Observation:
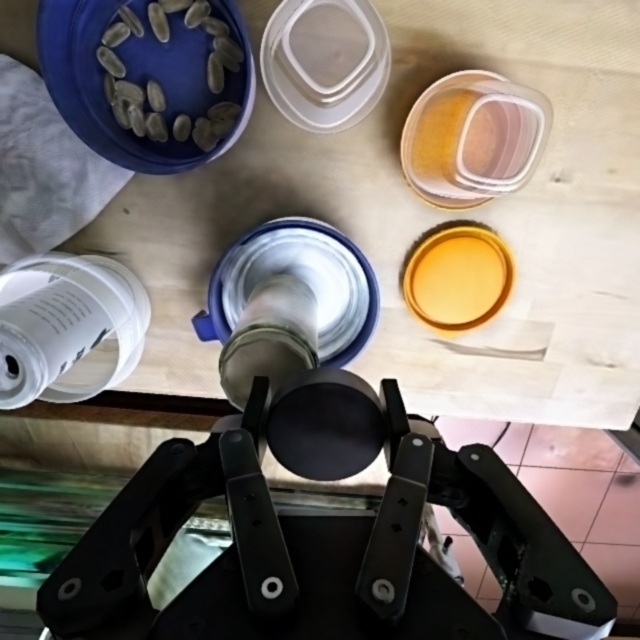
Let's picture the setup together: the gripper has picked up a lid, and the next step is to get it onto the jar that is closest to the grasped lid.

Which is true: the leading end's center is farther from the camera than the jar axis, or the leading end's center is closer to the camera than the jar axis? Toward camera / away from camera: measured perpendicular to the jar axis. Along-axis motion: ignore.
farther
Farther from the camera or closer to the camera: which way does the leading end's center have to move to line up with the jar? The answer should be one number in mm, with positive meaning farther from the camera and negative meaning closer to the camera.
-5.9
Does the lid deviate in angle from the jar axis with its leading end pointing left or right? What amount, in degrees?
right, 1°
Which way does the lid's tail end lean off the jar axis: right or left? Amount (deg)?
left, 1°
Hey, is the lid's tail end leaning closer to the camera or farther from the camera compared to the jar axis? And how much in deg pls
0°
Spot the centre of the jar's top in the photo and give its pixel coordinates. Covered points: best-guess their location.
[266, 380]
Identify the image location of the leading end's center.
[325, 417]
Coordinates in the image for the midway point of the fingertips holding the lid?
[325, 389]
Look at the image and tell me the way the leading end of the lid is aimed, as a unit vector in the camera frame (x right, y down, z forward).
[0.01, -0.37, 0.93]
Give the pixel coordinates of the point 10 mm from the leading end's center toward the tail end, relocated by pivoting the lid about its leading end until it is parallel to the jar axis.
[325, 431]
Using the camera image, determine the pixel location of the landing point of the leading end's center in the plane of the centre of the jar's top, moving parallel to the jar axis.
[324, 396]
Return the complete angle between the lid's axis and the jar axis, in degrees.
1°
